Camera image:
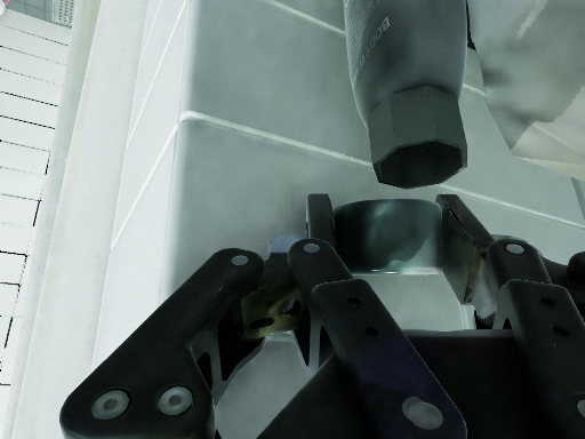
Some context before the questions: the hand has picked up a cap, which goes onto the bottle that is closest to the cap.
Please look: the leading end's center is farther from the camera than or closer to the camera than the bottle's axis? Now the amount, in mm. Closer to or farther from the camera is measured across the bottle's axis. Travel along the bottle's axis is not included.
Farther, 7 mm

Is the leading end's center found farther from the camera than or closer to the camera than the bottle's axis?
Farther

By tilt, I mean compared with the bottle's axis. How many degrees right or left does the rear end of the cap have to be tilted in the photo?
6° right.

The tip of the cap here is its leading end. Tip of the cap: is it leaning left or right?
Right.

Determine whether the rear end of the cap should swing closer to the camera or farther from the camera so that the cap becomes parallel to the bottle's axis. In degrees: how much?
Closer, 18°
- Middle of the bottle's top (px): [420, 166]
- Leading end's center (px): [385, 205]
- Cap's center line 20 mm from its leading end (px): [387, 264]
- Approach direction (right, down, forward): [-0.02, -0.91, 0.42]
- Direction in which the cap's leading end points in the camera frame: [-0.01, -0.99, 0.10]
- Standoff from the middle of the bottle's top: 9 mm
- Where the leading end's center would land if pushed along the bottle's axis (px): [383, 181]
